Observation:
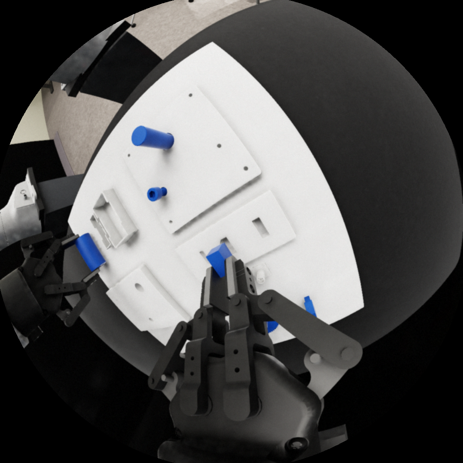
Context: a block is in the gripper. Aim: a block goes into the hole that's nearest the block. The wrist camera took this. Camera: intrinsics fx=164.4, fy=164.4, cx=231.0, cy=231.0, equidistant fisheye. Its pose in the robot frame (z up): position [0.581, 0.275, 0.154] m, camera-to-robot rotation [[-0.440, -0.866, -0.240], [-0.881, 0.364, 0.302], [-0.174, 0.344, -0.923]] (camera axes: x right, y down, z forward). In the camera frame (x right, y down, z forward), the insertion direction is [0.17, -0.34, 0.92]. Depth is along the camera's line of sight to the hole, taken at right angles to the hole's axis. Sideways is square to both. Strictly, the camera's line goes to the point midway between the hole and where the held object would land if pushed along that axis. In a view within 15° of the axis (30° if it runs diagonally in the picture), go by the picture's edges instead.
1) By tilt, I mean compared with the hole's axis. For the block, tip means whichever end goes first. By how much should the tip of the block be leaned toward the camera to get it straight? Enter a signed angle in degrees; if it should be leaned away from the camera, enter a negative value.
5°
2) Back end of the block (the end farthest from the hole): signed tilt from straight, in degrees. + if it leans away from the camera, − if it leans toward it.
-5°
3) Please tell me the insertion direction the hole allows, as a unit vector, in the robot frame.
[0.00, 0.00, -1.00]
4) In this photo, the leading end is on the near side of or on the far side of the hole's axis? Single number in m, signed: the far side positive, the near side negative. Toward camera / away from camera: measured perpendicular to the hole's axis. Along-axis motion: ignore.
0.0006
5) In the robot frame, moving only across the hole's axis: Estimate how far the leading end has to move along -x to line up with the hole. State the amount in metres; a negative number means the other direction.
-0.0006
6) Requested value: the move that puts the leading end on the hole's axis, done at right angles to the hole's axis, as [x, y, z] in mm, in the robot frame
[0.6, -0.2, 0.0]
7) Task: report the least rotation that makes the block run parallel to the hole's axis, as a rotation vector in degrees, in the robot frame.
[-3, -3, 0]
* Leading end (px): [225, 251]
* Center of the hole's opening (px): [227, 247]
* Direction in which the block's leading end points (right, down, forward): [0.15, -0.27, 0.95]
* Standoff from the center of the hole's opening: 0.0087 m
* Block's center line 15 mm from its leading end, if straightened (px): [221, 259]
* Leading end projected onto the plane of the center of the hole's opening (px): [227, 247]
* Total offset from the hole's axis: 0.0007 m
